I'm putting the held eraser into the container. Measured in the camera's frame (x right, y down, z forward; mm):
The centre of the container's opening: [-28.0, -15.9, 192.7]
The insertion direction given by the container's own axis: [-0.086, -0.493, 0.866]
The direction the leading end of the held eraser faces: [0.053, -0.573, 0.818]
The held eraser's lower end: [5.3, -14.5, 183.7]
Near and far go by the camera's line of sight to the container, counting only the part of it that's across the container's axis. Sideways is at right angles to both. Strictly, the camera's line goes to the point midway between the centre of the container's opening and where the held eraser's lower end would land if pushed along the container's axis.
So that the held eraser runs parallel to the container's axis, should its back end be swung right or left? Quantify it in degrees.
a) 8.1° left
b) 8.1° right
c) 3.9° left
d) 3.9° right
b
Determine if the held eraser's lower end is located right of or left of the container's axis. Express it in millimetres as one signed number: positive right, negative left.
32.6
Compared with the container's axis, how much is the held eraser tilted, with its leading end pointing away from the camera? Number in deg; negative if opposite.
-5.1
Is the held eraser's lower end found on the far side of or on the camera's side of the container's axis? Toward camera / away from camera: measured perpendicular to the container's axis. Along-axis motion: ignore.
Camera's side
